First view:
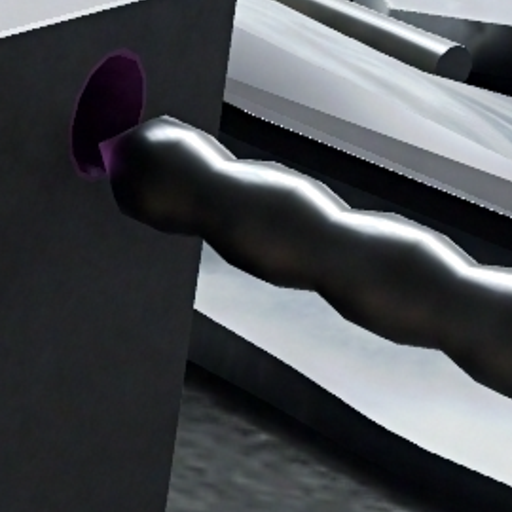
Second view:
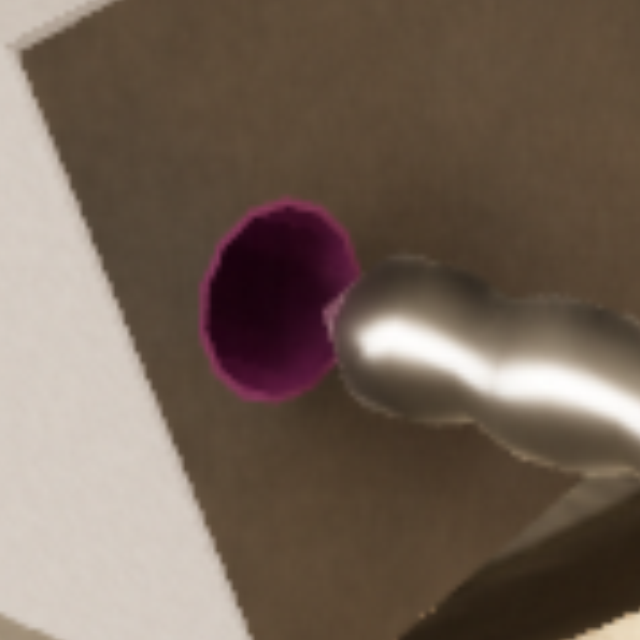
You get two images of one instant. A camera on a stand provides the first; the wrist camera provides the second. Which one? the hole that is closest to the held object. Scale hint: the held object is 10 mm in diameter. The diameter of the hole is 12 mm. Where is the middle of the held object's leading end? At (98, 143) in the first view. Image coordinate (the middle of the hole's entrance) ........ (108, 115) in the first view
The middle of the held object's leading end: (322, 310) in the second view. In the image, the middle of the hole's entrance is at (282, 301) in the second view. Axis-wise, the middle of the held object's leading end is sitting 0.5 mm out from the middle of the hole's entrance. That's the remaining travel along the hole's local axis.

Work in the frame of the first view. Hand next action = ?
Swing the held object's back end 5° toward the top of the picture and 3° to the far side, pivoting on its leading end. Shift the held object 2.8 mm toward the top of the picture and 0.9 mm to the far side. Then push it straight in.
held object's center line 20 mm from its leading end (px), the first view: (276, 224)
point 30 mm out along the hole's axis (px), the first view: (403, 209)
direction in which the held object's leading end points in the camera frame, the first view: [-0.72, -0.31, 0.62]
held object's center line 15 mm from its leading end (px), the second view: (506, 365)
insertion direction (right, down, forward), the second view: [-0.80, -0.22, 0.56]
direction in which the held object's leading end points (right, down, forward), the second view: [-0.84, -0.25, 0.48]
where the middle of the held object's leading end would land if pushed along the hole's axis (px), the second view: (317, 309)
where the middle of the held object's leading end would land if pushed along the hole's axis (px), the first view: (94, 142)
